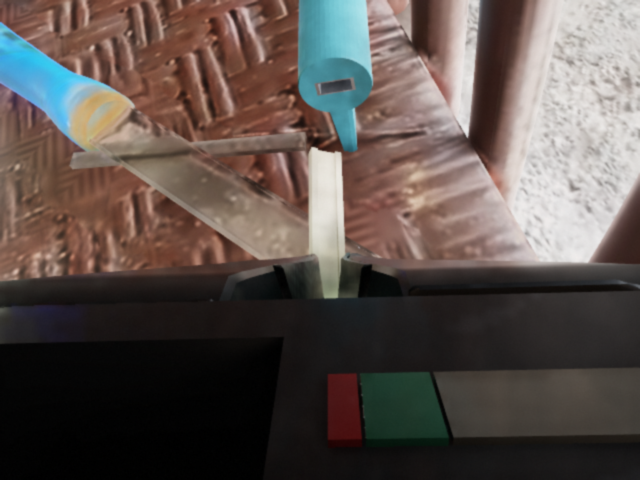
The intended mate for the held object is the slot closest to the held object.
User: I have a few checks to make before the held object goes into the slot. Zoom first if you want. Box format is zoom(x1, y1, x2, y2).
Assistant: zoom(240, 30, 460, 250)
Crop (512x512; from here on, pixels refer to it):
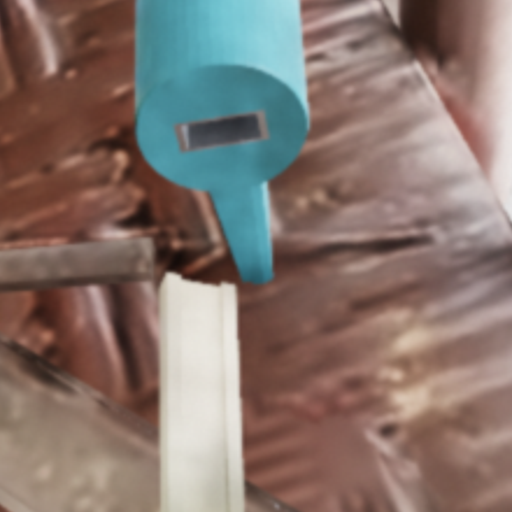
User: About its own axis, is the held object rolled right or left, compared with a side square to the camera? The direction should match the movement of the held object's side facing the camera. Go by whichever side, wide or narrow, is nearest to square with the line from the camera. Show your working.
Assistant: Across its leading end, its midline runs from [163, 279] to [231, 292]
Square to the camera, that would run from [161, 286] to [233, 285]
So it's rolled about 19° right
Answer: right
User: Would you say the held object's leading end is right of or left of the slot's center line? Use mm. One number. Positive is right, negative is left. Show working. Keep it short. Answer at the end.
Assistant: Leading end at [197, 286], slot at [221, 131]
Gap along the axis ≈ 23.2 mm
Pushed straight in, it lands at [194, 134]
Its miss has a component of 27.2 px left
Scale that way ≈ 8.3 px/mm
Offset = 27.2 / 8.3 = 3.3 mm
Answer: -3.3
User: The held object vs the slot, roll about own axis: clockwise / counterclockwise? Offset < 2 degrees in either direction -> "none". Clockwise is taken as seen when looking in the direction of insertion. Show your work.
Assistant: Across its leading end, its midline runs from [163, 279] to [231, 292]
Matched to the slot, that would run from [162, 290] to [232, 281]
So it's rolled about 29° clockwise
Answer: clockwise
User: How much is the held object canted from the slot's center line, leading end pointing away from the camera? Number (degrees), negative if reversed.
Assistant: -2
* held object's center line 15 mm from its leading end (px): [200, 401]
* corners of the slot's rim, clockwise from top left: [181, 125], [256, 113], [261, 137], [187, 149]
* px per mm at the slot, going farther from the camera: 6.2
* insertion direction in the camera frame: [-0.01, -0.87, 0.50]
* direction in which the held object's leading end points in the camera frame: [-0.01, -0.89, 0.46]
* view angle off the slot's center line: 44 degrees
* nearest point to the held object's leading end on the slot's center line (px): [226, 283]
